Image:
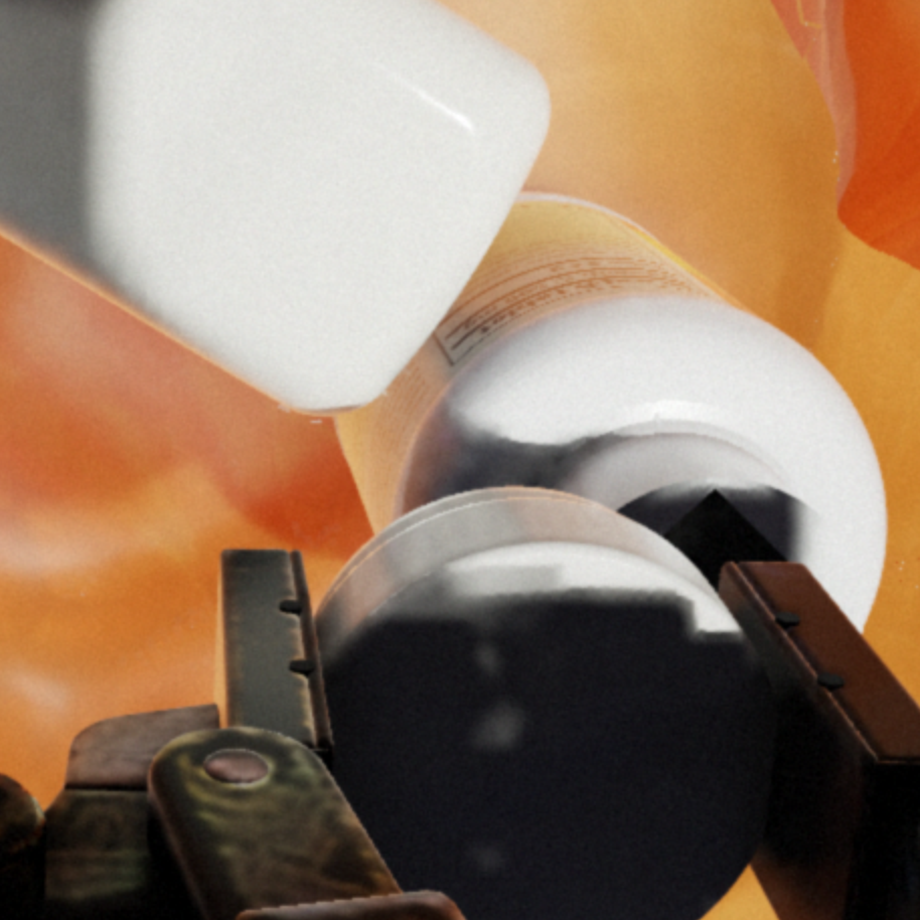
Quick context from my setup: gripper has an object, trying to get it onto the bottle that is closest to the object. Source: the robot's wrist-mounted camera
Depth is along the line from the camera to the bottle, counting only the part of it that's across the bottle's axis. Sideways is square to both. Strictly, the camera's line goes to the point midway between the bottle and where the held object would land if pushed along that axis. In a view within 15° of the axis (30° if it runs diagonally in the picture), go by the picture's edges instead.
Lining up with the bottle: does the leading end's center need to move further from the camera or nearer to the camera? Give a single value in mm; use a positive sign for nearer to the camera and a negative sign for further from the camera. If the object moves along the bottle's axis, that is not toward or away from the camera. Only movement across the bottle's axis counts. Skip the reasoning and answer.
-16.0
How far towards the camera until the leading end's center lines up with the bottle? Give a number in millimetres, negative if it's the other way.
-16.0
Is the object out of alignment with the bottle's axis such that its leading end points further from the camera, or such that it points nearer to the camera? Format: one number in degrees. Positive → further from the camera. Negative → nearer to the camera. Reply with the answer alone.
0
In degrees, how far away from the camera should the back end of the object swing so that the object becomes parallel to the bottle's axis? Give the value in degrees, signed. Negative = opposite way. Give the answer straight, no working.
0
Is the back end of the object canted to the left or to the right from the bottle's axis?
Left
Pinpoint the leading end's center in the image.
[504, 678]
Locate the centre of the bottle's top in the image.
[705, 629]
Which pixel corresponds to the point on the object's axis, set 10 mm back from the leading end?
[525, 732]
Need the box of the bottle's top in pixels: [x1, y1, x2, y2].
[545, 475, 863, 775]
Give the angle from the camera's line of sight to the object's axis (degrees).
28
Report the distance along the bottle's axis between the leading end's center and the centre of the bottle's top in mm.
19.1 mm
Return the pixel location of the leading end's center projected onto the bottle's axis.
[769, 715]
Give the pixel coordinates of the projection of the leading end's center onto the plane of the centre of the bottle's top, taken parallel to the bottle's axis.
[466, 595]
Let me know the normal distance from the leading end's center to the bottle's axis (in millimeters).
24.4
